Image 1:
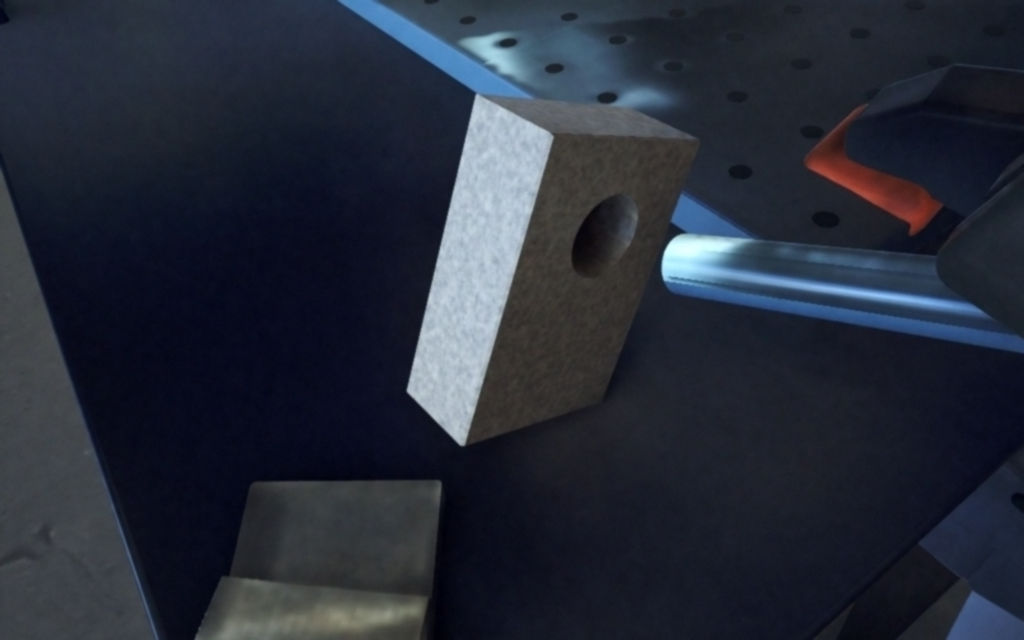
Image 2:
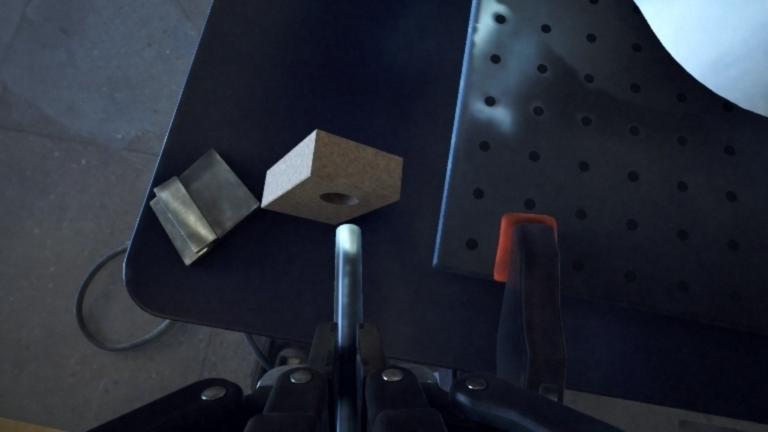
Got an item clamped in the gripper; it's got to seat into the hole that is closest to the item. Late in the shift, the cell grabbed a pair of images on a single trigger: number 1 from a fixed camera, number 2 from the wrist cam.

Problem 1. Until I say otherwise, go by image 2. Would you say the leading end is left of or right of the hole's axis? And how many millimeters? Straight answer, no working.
right, 5.3 mm
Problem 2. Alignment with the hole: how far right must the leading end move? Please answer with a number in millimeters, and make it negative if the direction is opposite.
-5.3
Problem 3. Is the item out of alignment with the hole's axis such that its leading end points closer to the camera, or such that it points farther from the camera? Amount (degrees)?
farther, 21 deg
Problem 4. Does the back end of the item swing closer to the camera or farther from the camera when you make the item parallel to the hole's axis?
farther
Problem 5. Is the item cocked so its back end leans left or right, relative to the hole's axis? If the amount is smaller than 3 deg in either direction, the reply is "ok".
right
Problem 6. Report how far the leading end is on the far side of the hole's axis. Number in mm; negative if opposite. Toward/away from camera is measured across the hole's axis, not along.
2.0
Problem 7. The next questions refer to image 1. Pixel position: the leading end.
(680, 263)
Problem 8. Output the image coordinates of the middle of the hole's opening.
(605, 237)
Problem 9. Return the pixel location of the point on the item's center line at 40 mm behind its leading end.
(938, 297)
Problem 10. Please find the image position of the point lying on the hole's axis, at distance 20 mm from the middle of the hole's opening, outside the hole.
(697, 293)
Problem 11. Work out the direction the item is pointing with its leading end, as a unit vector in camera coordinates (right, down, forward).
[-0.62, -0.16, 0.77]
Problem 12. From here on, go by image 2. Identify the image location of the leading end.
(348, 230)
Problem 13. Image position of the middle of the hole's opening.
(338, 199)
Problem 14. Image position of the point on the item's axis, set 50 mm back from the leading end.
(348, 353)
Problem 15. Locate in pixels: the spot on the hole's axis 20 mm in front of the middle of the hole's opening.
(332, 247)
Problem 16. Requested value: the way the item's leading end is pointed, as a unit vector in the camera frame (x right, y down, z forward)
[-0.04, -0.80, 0.59]
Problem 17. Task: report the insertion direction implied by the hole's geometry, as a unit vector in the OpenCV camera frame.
[0.09, -0.96, 0.27]
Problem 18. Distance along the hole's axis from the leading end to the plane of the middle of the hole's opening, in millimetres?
12.0 mm
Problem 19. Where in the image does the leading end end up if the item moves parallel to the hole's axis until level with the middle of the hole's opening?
(351, 202)
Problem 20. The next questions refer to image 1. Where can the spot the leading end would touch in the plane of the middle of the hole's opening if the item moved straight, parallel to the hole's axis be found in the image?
(627, 232)
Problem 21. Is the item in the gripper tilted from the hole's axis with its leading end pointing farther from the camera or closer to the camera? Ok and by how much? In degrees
farther, 13 deg
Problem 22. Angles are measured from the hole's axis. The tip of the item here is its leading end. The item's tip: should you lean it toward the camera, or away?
toward
